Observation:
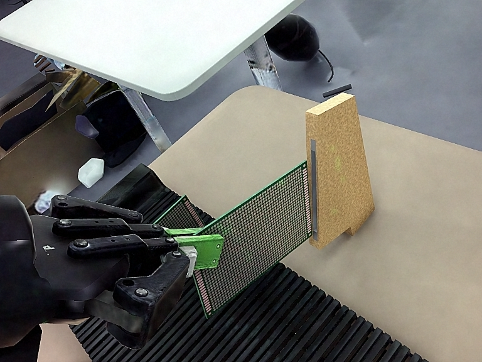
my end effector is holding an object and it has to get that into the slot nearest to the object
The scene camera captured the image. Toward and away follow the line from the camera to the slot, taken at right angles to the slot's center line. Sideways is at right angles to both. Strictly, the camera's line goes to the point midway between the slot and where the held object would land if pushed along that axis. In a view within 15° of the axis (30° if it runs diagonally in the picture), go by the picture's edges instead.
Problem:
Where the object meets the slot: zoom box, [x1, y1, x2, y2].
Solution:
[140, 90, 360, 310]
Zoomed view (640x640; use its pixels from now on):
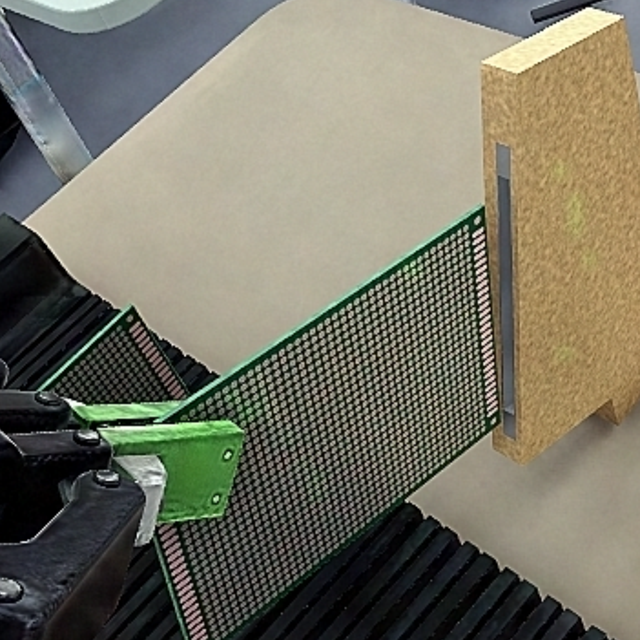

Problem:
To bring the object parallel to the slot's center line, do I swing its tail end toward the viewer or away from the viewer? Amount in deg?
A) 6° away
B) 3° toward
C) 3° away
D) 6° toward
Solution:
B

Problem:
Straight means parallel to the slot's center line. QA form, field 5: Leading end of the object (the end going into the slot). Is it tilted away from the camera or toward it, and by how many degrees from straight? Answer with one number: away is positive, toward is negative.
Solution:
-3°

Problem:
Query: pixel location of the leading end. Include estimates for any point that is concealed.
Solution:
[491, 319]

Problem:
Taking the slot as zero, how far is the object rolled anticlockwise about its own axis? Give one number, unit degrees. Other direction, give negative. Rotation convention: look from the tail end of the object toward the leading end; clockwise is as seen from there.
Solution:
0

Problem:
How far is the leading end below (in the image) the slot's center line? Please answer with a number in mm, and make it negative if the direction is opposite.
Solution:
2

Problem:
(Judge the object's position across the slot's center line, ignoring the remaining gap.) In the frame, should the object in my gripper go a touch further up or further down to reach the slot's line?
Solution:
up

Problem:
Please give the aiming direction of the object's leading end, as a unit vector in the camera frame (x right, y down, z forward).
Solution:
[0.75, -0.47, 0.47]

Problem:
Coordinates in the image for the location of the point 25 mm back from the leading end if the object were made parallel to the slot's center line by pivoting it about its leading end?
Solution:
[432, 360]

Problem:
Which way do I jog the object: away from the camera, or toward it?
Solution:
toward

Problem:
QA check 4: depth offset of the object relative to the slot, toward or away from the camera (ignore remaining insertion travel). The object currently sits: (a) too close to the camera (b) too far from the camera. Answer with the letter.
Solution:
b

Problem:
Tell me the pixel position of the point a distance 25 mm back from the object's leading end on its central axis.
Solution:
[431, 363]

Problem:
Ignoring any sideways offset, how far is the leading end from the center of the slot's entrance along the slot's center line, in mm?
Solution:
5 mm

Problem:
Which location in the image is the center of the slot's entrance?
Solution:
[506, 302]

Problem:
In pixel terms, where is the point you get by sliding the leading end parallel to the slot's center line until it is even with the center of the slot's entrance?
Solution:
[504, 311]

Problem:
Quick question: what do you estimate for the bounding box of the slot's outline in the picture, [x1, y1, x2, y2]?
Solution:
[497, 175, 514, 415]

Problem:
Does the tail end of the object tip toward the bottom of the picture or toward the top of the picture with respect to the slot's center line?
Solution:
down

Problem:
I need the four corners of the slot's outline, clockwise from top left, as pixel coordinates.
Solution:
[497, 175], [509, 179], [514, 415], [503, 409]
